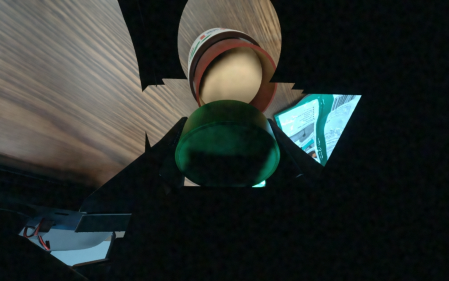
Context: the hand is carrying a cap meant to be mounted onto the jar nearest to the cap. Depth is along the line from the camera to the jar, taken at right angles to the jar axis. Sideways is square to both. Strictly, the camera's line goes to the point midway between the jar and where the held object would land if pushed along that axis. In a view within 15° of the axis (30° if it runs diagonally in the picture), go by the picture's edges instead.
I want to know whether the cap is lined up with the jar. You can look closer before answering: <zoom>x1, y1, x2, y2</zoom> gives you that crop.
<zoom>130, 0, 360, 230</zoom>
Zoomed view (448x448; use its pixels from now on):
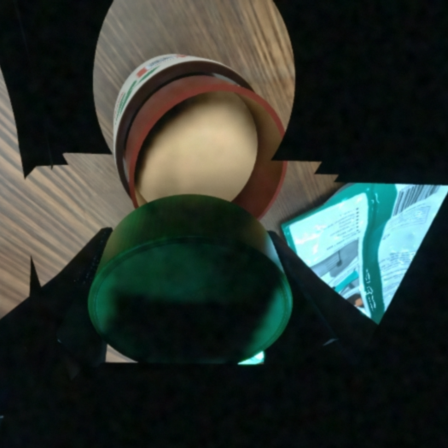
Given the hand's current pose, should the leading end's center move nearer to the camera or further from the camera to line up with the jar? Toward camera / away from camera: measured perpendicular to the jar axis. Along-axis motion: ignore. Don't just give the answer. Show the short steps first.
Leading end at [189, 273], jar at [211, 182]
Gap along the axis ≈ 12.6 mm
Pushed straight on, it lands at [182, 255]
Its miss has a component of 51.3 px further from the camera
Scale that way ≈ 2.09 px/mm
Offset = 51.3 / 2.09 = 24.5 mm
=> Nearer
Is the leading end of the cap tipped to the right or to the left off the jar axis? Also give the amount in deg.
Right, 11°
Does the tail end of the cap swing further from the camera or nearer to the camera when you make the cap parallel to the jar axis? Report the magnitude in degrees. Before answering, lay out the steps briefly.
Leading end at [189, 273]
20 mm back along its center line: [189, 311]
If it were straight, that would be at [202, 311]
The difference has a component of 4.2 px nearer to the camera
At about 1.83 px/mm, that's 4.2 / 1.83 = 2.3 mm
Its tail end leans asin(2.3 / 20) = 7° that way, so its leading end points further from the camera
=> Further, 7°
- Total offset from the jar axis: 33.3 mm
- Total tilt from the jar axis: 13°
